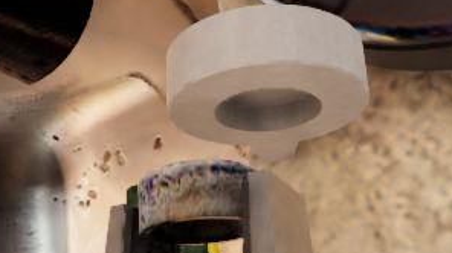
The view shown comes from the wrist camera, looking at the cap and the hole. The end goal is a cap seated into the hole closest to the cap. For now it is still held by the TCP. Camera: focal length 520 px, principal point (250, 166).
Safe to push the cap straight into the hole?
No. Move the cap 19 mm right and 15 mm away from the camera. Then push it straight in.
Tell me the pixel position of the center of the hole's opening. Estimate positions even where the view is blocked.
(267, 111)
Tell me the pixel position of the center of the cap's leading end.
(199, 176)
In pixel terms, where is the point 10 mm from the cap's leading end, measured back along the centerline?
(202, 217)
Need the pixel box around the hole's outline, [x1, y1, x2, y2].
[213, 87, 322, 131]
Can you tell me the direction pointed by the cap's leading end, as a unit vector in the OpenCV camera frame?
[-0.09, -0.95, 0.29]
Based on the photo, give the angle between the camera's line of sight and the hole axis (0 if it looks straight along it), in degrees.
66
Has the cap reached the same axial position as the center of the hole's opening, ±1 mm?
No
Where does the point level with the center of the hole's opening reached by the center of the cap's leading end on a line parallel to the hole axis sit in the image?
(197, 91)
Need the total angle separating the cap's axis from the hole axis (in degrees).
2
